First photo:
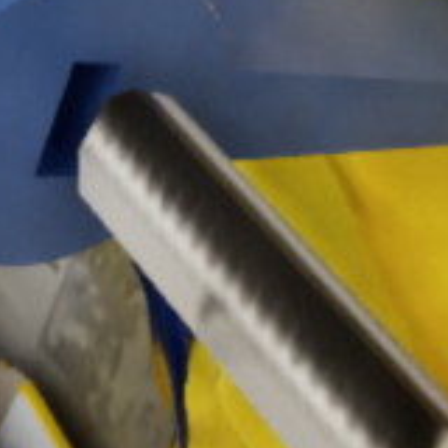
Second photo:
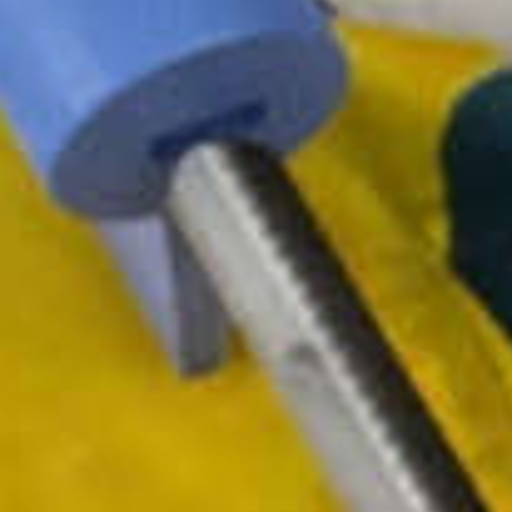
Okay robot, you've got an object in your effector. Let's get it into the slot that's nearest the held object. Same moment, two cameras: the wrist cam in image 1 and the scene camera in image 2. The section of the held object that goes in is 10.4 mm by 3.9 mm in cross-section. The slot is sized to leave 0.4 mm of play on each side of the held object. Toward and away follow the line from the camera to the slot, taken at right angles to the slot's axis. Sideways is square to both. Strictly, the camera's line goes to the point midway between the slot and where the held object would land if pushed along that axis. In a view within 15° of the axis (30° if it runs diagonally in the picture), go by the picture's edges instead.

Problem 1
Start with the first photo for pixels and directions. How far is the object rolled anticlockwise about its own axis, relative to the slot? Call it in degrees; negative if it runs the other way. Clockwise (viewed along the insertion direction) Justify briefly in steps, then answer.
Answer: Across its leading end, its midline runs from (90, 167) to (132, 87)
Matched to the slot, that would run from (95, 168) to (126, 87)
So it's rolled about 8° clockwise
So: -8
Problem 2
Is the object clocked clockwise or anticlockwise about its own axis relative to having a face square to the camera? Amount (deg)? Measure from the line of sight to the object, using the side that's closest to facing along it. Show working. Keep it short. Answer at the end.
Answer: Across its leading end, its midline runs from (90, 167) to (132, 87)
Square to the camera, that would run from (73, 159) to (148, 97)
So it's rolled about 30° anticlockwise
So: 30° anticlockwise
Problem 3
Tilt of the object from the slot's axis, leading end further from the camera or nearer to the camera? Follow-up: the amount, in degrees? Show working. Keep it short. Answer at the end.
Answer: Leading end at (111, 128)
30 mm back along its center line: (292, 336)
If it were straight, that would be at (310, 330)
The difference has a component of 7.7 px nearer to the camera
At about 7.74 px/mm, that's 7.7 / 7.74 = 1.0 mm
Its tail end leans asin(1.0 / 30) = 2° that way, so its leading end points further from the camera
So: 2° further
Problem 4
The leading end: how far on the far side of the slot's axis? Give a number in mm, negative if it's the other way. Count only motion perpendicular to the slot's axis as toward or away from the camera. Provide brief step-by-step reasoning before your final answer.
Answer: The first photo: leading end at (111, 128), slot at (77, 120)
The second photo: leading end at (209, 155), slot at (208, 131)
Let g be the gap along the axis, d the offset away from the first photo's camera, and s the offset to the right in the first photo
s ≈ 1.5 mm
In the first photo it looks 2.4 mm out along the axis: 0.71 g + 0.71 d = 2.4
In the second photo it looks -1.0 mm across the axis (right is positive): -0.77 d + 0.63 s = -1.0
Solving: g = 0.9 mm, d = 2.5 mm
So: 2.5
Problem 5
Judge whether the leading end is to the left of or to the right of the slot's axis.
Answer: Right
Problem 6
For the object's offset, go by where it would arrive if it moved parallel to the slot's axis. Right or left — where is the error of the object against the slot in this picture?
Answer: Right
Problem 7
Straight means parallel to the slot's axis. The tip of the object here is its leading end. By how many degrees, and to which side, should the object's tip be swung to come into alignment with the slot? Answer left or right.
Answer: 2 degrees, left
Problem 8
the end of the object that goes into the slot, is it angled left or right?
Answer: right
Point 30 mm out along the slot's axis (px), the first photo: (275, 324)
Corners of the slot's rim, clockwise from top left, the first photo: (74, 62), (121, 63), (80, 175), (33, 177)
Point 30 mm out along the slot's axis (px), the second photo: (369, 404)
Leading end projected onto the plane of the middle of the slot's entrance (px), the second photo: (205, 148)
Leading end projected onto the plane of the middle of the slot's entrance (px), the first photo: (106, 123)
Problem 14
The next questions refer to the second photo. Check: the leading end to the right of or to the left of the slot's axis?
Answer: Left
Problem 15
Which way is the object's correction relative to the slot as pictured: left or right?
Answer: Right
